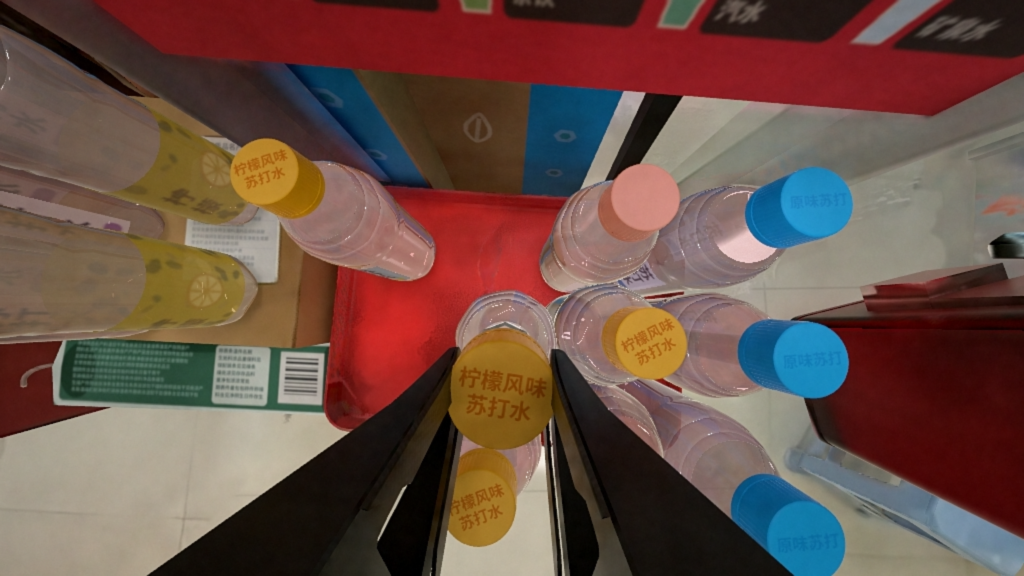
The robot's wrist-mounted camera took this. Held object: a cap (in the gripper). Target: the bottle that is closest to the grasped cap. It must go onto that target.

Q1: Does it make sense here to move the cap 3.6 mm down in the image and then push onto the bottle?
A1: Not yet. That move goes the wrong way. Tilt the cap's rear end 5° up in the image, pivoting on its leading end. Shift the cap 3.6 mm up in the image. Then push it straight on.
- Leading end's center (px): [502, 375]
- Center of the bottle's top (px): [504, 353]
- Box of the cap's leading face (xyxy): [455, 327, 550, 422]
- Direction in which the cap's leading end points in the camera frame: [0.00, -0.01, 1.00]
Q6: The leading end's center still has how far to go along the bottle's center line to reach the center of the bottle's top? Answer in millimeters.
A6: Can't tell exactly from nearly end-on: about 23 to 37 mm. A side view would settle it.
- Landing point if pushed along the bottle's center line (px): [504, 361]
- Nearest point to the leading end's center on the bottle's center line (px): [501, 364]
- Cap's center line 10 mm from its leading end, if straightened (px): [501, 382]
